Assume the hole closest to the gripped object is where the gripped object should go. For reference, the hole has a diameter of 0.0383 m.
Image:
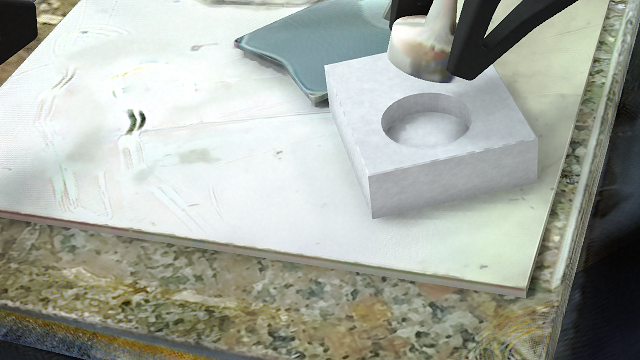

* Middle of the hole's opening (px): (426, 119)
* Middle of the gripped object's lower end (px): (431, 63)
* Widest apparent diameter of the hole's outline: 91 px
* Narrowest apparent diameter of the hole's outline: 55 px
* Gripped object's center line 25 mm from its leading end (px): (444, 7)
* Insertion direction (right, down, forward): [0.11, 0.76, 0.64]
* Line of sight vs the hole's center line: 52°
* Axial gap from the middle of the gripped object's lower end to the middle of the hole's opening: 27.0 mm
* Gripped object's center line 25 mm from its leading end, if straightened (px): (428, 11)
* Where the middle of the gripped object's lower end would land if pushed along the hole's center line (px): (433, 115)

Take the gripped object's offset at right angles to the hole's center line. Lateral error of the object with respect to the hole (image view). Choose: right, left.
Right

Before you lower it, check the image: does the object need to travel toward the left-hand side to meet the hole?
Yes

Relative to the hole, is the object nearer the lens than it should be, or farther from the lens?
Farther

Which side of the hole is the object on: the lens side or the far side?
the far side

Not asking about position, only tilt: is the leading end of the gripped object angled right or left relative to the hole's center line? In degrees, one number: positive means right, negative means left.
-15

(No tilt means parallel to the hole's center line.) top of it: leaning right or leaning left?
right

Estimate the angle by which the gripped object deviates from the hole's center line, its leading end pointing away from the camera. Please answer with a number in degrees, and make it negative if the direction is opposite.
-10

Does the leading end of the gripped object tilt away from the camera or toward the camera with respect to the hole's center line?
Toward
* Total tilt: 18°
